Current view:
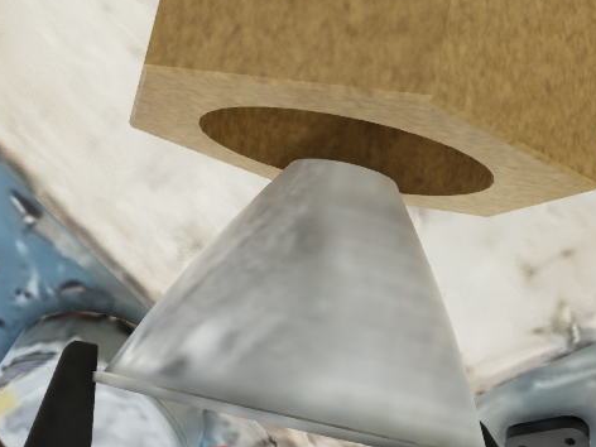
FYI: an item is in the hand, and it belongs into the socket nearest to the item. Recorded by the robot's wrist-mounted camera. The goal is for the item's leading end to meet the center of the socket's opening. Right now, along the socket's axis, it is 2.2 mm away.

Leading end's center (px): (343,175)
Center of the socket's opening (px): (344,155)
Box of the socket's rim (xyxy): [198, 106, 494, 195]
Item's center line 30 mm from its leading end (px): (293,414)
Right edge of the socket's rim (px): (491,185)
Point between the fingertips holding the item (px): (270,402)
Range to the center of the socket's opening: 12.1 cm
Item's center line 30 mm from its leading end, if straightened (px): (294,414)
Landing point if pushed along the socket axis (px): (346,159)
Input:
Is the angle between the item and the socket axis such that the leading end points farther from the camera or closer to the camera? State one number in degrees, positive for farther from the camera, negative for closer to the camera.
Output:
2
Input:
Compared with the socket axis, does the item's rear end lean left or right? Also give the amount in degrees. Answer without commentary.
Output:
0°
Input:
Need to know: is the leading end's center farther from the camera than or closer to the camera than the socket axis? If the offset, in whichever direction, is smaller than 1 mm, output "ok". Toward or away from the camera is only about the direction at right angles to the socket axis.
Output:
Farther
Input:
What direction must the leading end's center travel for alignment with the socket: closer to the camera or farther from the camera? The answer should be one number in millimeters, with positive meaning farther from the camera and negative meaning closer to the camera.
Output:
-2
